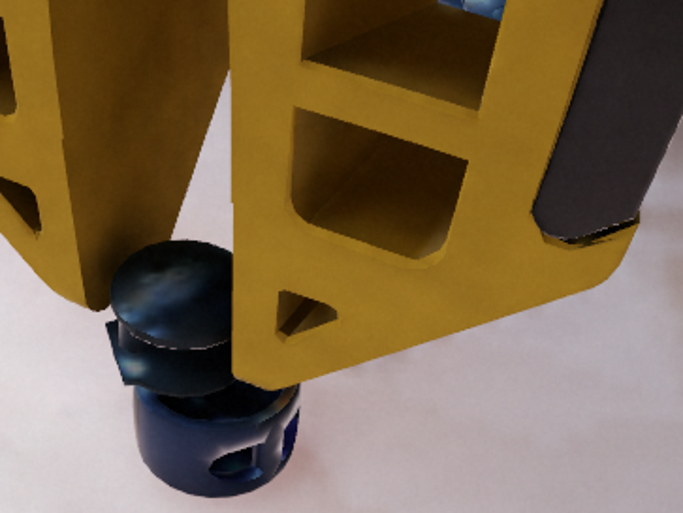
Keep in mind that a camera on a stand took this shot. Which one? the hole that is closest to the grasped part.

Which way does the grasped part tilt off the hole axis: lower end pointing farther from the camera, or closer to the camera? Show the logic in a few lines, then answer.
If it were straight, the grasped part would be seen about 48° from end-on
It's seen about 44° from end-on
Its top leans 48 - 44 = 4° closer to the camera, so its lower end points farther from the camera
=> farther
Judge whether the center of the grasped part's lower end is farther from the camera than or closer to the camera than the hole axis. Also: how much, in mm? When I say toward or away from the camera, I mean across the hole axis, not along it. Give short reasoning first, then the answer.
Lower end at (182, 344), hole at (217, 368)
Gap along the axis ≈ 3.2 mm
Pushed straight in, it lands at (182, 369)
Its miss has a component of 0.9 px closer to the camera
Scale that way ≈ 7.22 px/mm
Offset = 0.9 / 7.22 = 0.1 mm
=> 0.1 mm closer
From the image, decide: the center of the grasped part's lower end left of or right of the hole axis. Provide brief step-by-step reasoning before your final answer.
Lower end at (182, 344), hole at (217, 368)
Gap along the axis ≈ 3.2 mm
Pushed straight in, it lands at (182, 369)
Its miss has a component of 34.2 px left
Scale that way ≈ 10.46 px/mm
Offset = 34.2 / 10.46 = 3.3 mm
=> left
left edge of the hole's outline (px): (147, 368)
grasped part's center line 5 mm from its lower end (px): (183, 306)
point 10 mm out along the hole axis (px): (219, 287)
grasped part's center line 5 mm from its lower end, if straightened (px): (182, 303)
